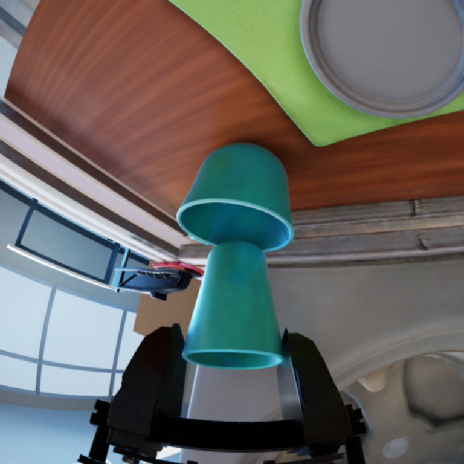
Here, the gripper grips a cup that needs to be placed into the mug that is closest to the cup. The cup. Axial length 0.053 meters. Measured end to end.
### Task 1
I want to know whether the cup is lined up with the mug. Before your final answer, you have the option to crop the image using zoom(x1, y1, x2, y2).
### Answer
zoom(70, 160, 350, 440)
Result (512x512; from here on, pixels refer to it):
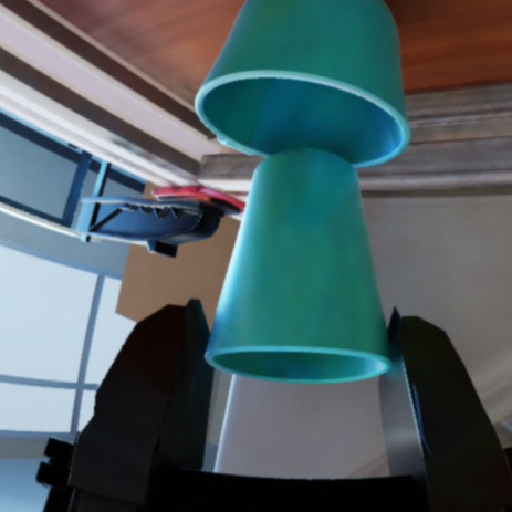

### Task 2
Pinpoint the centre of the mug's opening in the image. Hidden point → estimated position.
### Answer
(300, 131)

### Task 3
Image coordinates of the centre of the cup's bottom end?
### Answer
(305, 180)

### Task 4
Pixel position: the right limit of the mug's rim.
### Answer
(399, 149)

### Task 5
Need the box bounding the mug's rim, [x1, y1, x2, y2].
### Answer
[201, 79, 402, 167]

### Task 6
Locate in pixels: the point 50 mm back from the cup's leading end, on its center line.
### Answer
(298, 356)

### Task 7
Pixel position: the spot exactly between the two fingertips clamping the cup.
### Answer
(298, 334)

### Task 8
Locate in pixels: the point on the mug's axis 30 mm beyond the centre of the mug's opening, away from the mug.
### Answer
(280, 242)

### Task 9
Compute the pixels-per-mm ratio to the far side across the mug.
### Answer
1.4

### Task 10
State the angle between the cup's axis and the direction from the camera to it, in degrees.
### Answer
54°

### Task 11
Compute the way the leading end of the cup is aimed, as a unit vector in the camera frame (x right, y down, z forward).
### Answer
[0.04, -0.74, 0.67]

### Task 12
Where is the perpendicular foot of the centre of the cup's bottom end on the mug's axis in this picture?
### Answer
(294, 165)

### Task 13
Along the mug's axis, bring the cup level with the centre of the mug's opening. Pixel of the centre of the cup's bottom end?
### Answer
(311, 148)

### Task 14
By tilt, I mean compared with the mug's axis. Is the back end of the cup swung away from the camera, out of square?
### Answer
No

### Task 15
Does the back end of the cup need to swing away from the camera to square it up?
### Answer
Yes

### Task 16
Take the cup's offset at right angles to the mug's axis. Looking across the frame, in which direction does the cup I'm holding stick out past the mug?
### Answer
To the right.

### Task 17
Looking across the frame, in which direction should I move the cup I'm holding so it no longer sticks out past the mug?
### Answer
To the left.

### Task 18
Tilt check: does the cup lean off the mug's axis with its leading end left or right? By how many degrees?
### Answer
Left, 6°

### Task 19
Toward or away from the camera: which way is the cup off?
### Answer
Away from the camera
